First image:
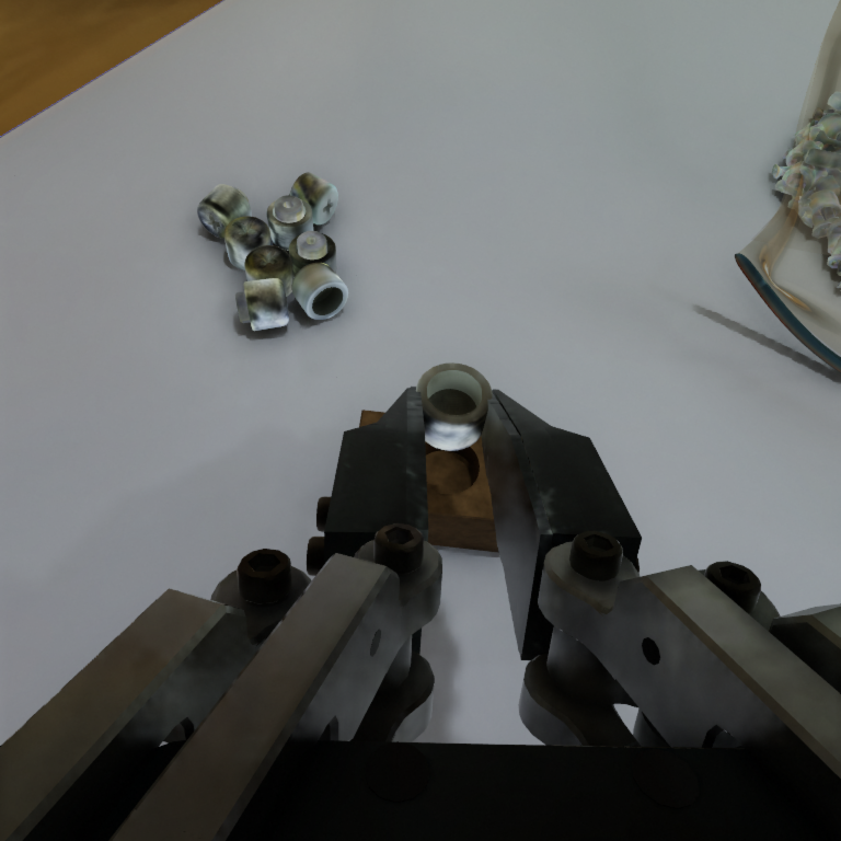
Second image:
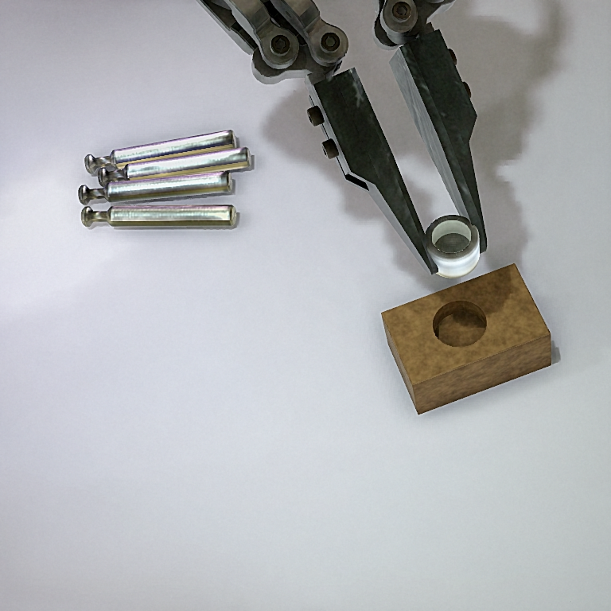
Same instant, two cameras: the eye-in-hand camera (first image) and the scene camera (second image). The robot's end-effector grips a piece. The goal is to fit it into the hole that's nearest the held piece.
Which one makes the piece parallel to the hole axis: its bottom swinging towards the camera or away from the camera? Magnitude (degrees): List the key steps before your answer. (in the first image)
Bottom at (448, 424)
10 mm back along its center line: (453, 396)
If it were straight, that would be at (454, 397)
The difference has a component of 0.5 px away from the camera
At about 4.21 px/mm, that's 0.5 / 4.21 = 0.1 mm
Its top leans asin(0.1 / 10) = 1° that way, so its bottom points towards the camera
Answer: Away, 1°

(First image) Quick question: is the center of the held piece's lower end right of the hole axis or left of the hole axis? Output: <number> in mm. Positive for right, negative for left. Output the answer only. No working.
-1.5

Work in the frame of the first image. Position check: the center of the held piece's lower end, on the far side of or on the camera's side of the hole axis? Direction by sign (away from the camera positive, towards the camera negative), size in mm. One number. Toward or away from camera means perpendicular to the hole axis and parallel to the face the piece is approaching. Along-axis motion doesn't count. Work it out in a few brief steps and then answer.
The first image: bottom at (448, 424), hole at (447, 464)
The second image: bottom at (453, 259), hole at (459, 323)
Let g be the gap along the axis, d the offset away from the first image's camera, and s the offset to the right in the first image
s ≈ -1.5 mm
In the first image it looks 8.3 mm out along the axis: 0.48 g + 0.88 d + 0.01 s = 8.3
In the second image it looks 18.2 mm out along the axis: 0.5 g - 0.85 d - 0.14 s = 18.2
Solving: g = 27.0 mm, d = -5.3 mm
Answer: -5.3
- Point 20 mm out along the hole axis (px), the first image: (456, 422)
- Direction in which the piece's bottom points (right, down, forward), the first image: [-0.06, 0.54, 0.84]
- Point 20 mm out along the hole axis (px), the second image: (455, 288)
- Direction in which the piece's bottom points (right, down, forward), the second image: [0.15, 0.51, 0.85]
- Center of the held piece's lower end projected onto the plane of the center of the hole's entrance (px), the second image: (459, 307)
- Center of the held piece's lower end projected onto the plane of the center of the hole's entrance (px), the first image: (437, 482)

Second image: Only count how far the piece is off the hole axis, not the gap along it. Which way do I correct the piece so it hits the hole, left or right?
left
